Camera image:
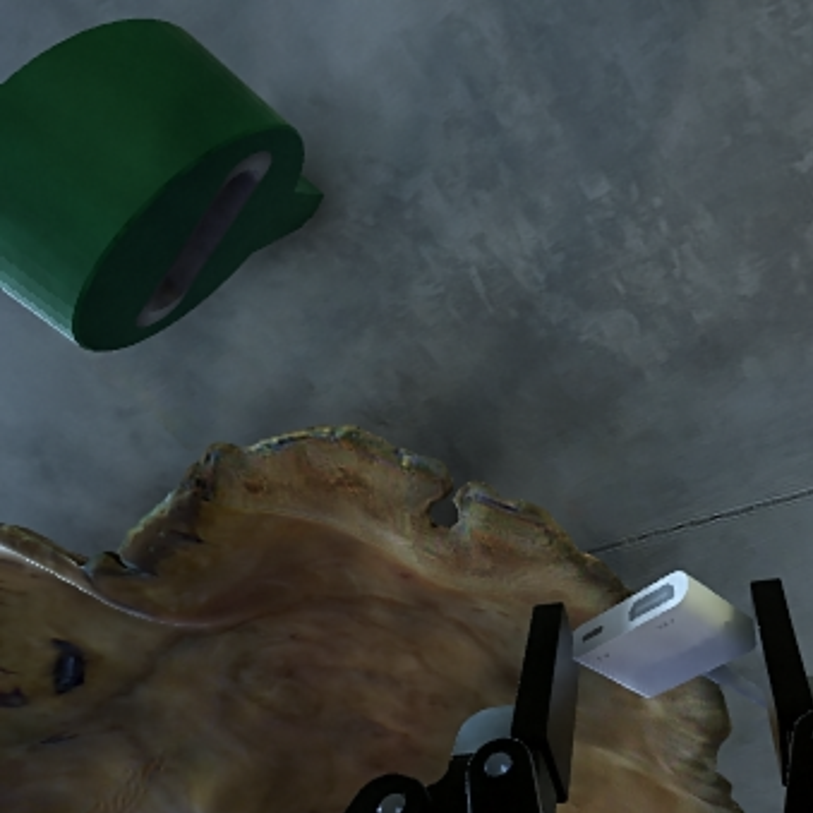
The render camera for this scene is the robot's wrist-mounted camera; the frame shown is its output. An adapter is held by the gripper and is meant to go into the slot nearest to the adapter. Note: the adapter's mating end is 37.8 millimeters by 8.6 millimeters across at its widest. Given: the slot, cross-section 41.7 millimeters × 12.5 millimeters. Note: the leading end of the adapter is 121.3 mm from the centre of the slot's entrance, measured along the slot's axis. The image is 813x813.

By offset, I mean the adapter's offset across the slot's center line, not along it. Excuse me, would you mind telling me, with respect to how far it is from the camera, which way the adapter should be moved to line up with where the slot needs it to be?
Farther from the camera
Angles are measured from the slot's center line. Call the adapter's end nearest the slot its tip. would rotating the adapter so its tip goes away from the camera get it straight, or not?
yes
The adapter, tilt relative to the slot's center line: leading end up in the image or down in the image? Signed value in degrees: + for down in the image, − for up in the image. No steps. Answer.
6
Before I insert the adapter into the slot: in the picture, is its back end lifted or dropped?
Lifted
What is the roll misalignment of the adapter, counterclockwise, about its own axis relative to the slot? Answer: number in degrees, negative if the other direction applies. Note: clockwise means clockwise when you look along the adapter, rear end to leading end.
10
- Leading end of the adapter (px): x=623, y=616
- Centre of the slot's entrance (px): x=202, y=243
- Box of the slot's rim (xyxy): [149, 169, 258, 311]
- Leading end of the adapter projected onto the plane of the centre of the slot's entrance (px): x=138, y=229
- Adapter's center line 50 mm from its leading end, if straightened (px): x=770, y=732
